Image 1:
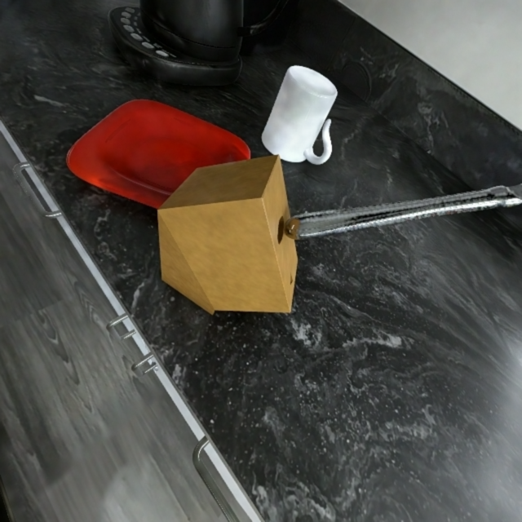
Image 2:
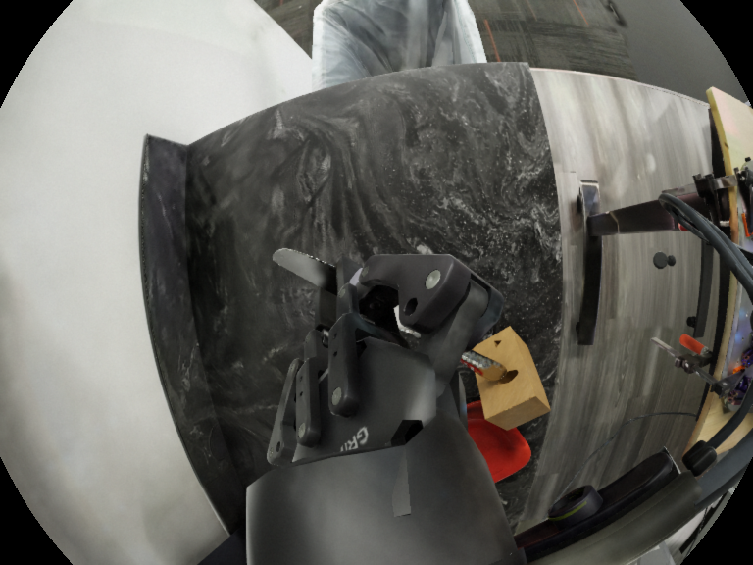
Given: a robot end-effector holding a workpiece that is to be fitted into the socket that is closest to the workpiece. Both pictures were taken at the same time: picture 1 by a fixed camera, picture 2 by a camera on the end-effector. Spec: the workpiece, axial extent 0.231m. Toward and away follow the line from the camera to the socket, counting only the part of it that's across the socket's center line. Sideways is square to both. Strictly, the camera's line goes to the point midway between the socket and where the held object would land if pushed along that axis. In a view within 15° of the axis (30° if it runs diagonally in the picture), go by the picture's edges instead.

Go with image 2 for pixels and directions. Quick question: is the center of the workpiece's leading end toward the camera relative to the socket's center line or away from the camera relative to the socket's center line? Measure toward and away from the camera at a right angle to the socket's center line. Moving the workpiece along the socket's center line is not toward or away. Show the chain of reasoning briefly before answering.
Image 2: leading end at (501, 376), socket at (507, 376)
Image 1: leading end at (283, 229), socket at (280, 229)
Let g be the gap along the axis, d the offset away from image 2's camera, and s the offset downward in image 2
s ≈ 3.2 mm
In image 2 it looks 5.2 mm out along the axis: 0.53 g + 0.85 d - 0.01 s = 5.2
In image 1 it looks 1.8 mm out along the axis: 0.98 g + 0.19 d + 0.1 s = 1.8
Solving: g = 0.4 mm, d = 5.9 mm
Answer: away
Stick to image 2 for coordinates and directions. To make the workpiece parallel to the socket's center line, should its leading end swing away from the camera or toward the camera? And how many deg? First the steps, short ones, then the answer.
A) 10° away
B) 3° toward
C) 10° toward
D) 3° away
If it were straight, the workpiece would be seen about 33° from end-on
It's seen about 36° from end-on
Its back end leans 36 - 33 = 3° away from the camera, so its leading end points toward the camera
Answer: D
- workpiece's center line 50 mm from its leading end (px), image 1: (370, 215)
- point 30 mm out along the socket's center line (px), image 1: (333, 225)
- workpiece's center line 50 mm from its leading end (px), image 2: (473, 360)
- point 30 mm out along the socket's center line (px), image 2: (495, 365)
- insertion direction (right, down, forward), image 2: [0.70, 0.56, 0.43]
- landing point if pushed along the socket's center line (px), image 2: (502, 376)
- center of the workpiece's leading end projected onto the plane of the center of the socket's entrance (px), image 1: (283, 229)
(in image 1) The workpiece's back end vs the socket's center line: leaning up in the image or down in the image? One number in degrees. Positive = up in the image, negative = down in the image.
5
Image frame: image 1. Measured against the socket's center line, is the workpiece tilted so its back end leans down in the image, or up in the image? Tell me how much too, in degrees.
up, 5°
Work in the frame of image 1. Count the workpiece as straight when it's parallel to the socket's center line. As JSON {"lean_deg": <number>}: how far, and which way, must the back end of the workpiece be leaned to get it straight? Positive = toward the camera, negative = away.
{"lean_deg": 5}
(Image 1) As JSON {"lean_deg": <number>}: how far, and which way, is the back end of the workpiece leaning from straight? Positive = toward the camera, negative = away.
{"lean_deg": -5}
